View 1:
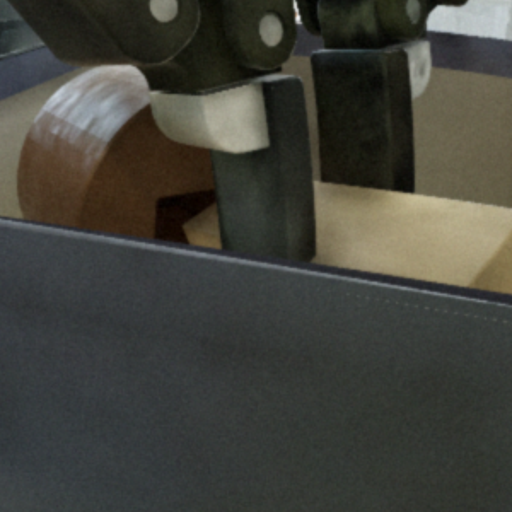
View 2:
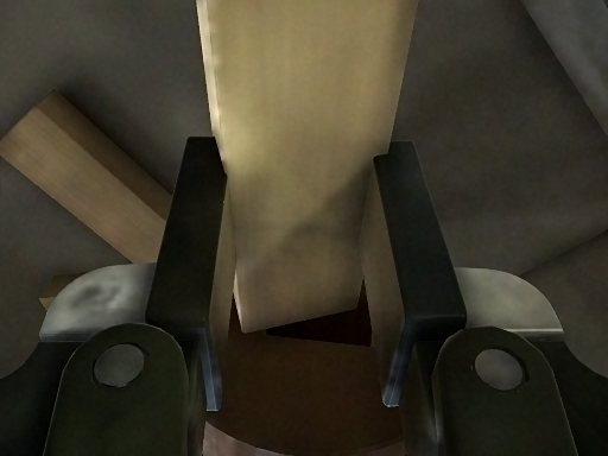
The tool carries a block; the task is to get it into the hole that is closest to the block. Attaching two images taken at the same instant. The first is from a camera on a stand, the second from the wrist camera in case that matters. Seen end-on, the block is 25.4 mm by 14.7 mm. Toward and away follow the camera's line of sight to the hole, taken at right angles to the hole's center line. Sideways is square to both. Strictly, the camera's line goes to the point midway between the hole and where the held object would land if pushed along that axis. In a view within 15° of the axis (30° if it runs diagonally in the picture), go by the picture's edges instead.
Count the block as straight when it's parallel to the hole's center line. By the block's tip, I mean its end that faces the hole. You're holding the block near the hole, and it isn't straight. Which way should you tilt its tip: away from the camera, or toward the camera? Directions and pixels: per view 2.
toward

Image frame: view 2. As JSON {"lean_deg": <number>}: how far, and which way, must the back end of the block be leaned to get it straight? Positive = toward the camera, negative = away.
{"lean_deg": -13.9}

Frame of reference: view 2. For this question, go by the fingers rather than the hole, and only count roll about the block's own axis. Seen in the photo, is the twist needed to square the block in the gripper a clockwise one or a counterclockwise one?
It's a clockwise twist.

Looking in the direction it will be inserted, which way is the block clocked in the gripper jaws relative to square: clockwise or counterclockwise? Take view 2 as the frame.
Counterclockwise

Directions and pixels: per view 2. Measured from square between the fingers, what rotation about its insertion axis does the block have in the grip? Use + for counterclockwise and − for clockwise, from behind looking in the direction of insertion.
14.1°

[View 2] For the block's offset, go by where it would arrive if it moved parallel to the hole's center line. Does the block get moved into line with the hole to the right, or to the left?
right

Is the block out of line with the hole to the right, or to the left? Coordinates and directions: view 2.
left

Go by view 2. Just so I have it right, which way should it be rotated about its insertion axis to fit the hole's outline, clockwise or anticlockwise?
Clockwise

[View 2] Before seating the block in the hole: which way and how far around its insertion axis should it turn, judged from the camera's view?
clockwise 23.2°
